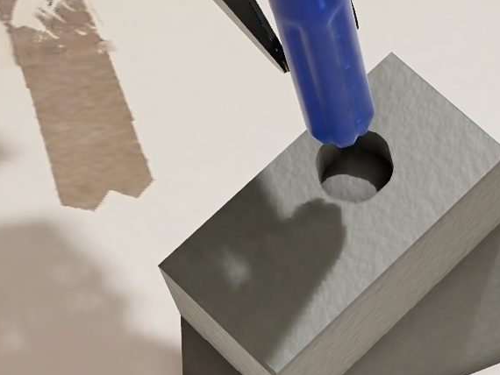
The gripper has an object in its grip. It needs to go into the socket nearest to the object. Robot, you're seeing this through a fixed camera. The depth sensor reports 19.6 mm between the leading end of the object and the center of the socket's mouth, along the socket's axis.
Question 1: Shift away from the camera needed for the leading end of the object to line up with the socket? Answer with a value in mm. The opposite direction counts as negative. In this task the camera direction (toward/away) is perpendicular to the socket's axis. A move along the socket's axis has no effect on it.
+0.6

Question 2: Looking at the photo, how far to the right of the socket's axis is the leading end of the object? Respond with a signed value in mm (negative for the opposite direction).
-0.6

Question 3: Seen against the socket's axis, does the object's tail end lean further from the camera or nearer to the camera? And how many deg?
3° further

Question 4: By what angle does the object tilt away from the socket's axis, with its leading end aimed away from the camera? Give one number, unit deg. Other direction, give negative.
-3

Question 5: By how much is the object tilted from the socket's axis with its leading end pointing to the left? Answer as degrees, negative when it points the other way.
-1

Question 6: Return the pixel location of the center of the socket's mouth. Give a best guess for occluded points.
(354, 164)

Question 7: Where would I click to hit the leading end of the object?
(342, 124)

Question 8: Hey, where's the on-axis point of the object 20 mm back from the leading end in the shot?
(328, 71)

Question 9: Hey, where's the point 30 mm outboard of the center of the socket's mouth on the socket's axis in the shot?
(339, 96)

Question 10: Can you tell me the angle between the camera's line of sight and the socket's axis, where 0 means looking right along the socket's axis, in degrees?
26

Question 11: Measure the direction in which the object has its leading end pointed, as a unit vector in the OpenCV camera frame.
[0.10, 0.50, 0.86]

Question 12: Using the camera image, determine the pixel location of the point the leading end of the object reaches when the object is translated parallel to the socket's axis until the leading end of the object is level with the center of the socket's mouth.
(351, 167)

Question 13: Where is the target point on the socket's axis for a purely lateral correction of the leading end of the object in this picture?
(344, 121)
